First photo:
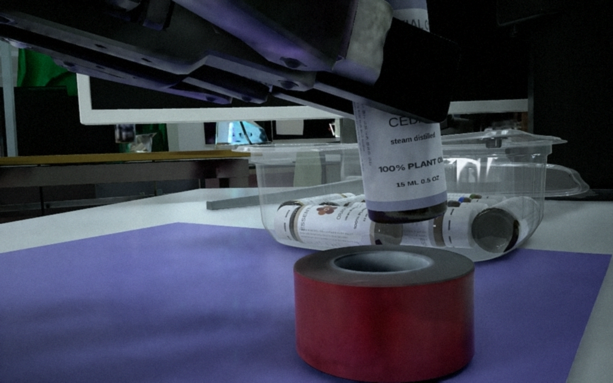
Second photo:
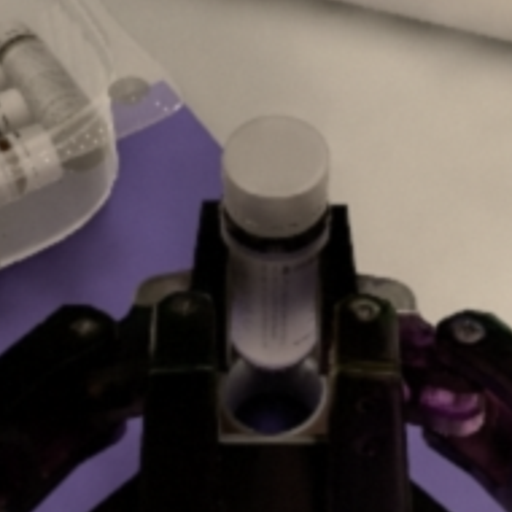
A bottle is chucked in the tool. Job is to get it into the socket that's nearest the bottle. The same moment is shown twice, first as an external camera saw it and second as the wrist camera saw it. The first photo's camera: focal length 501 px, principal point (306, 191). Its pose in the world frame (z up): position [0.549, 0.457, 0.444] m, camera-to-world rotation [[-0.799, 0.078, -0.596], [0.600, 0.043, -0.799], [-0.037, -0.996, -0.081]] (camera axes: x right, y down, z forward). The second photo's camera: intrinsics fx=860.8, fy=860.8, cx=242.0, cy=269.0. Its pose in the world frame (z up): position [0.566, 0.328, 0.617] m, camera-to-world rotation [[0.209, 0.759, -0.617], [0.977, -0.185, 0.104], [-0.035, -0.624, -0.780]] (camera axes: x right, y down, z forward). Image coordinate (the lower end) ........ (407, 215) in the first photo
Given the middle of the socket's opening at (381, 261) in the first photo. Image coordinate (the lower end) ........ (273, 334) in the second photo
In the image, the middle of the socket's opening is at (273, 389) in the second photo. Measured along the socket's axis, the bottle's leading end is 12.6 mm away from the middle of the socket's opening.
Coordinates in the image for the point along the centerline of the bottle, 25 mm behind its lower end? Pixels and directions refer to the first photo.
(397, 131)
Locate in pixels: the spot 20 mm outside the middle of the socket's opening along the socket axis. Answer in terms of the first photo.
(379, 192)
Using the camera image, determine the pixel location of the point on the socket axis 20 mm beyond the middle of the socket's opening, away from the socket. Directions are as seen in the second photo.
(273, 349)
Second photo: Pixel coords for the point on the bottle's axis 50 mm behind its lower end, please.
(275, 231)
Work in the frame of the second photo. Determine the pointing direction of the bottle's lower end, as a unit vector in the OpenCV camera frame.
[0.03, 0.52, 0.85]
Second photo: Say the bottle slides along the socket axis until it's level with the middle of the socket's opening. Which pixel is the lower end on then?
(274, 360)
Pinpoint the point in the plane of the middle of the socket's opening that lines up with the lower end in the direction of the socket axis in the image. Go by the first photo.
(408, 257)
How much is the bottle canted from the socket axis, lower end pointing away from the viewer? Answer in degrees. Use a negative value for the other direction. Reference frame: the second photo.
+7
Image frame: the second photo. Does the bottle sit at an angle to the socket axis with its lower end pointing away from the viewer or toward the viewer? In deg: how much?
away, 7°
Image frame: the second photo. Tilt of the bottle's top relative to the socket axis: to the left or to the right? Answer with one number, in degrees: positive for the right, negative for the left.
+1
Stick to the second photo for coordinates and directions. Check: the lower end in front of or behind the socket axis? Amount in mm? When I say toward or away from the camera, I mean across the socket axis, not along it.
behind, 9.5 mm
